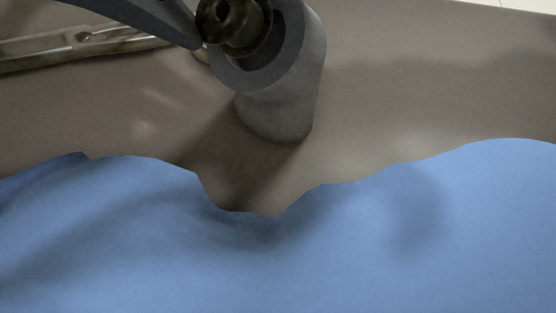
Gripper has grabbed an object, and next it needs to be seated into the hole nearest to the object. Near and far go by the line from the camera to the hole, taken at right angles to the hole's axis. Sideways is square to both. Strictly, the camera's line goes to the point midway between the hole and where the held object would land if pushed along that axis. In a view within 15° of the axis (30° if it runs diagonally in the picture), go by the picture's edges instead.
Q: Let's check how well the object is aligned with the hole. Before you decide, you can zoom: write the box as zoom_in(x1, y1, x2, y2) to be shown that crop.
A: zoom_in(190, 0, 300, 110)
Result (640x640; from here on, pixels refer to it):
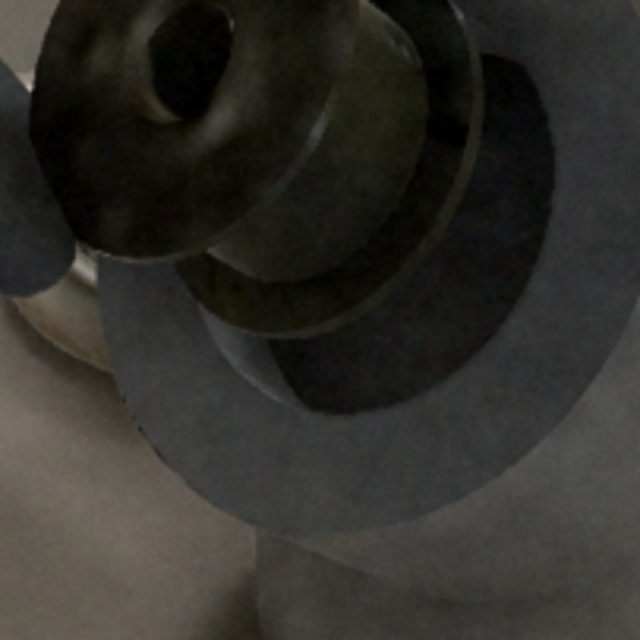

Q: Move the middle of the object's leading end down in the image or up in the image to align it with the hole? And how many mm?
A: Down, 1 mm

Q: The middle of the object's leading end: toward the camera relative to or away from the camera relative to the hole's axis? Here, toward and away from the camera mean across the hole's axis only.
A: Away

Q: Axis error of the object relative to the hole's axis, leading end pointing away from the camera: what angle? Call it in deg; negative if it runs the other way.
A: -8

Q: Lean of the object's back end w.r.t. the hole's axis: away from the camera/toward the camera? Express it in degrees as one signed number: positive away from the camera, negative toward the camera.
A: 8

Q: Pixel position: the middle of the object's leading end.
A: (322, 152)

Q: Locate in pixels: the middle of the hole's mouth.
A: (365, 207)

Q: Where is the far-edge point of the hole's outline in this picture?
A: (227, 113)

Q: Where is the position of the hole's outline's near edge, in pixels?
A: (514, 307)

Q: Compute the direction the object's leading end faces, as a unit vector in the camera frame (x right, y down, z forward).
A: [0.54, 0.16, 0.82]

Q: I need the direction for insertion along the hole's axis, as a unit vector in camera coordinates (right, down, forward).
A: [0.45, 0.09, 0.89]

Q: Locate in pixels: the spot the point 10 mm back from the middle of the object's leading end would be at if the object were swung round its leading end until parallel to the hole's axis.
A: (219, 81)

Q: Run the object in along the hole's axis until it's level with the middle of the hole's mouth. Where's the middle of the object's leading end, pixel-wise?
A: (347, 168)
